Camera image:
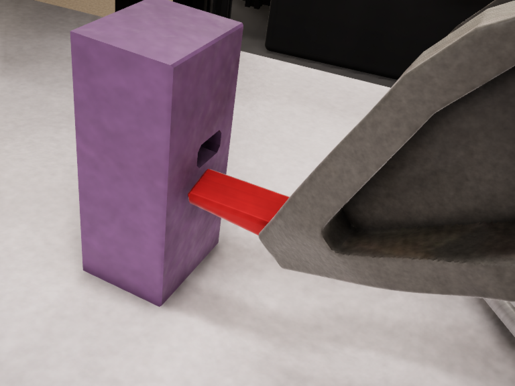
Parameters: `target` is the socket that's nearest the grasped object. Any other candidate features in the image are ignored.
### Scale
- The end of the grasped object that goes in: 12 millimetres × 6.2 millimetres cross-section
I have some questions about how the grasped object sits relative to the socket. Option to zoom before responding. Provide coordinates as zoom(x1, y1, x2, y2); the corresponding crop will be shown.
zoom(80, 70, 290, 280)
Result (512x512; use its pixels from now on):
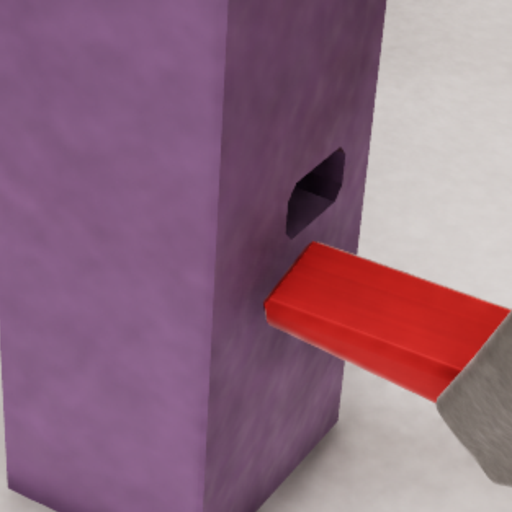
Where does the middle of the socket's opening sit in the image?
(316, 192)
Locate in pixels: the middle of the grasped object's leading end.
(284, 278)
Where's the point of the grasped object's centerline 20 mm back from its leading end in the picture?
(438, 342)
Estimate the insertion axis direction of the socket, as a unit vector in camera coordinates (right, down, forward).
[-0.89, -0.35, 0.29]
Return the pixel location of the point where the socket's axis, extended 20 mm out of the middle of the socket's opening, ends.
(465, 249)
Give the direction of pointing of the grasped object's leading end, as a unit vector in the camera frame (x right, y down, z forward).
[-0.88, -0.36, 0.30]
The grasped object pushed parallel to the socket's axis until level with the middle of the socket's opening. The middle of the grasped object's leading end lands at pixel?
(262, 269)
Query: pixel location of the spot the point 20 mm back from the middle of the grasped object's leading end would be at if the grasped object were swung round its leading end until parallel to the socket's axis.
(439, 340)
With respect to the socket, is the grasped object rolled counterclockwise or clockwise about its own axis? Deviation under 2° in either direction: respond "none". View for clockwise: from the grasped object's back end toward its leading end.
Counterclockwise
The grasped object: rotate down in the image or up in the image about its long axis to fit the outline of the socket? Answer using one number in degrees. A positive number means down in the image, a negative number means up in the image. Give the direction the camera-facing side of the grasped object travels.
-17.3
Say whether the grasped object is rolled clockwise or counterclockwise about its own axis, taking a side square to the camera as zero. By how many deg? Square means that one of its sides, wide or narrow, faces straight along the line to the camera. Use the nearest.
Clockwise, 33.7°
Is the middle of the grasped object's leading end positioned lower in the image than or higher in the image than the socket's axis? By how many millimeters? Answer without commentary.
Lower, 10.8 mm
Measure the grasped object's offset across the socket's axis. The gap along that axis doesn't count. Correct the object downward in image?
No
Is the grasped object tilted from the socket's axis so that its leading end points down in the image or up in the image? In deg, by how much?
Up, 0.6°
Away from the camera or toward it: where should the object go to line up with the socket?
Away from it
